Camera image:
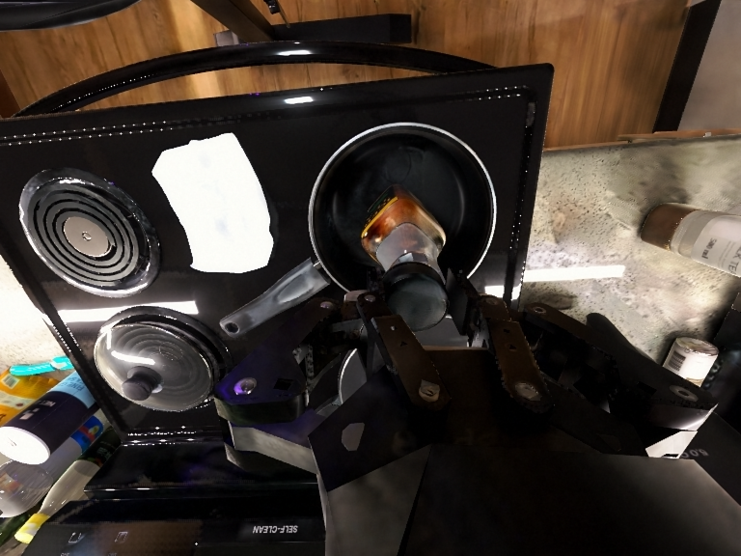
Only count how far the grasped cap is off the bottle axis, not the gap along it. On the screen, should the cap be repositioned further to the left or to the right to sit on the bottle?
It should be repositioned further to the right.

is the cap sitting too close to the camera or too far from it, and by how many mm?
too close to the camera, 1.7 mm

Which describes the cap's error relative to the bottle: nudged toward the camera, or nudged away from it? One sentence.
It's nudged toward the camera.

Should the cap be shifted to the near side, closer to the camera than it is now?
No
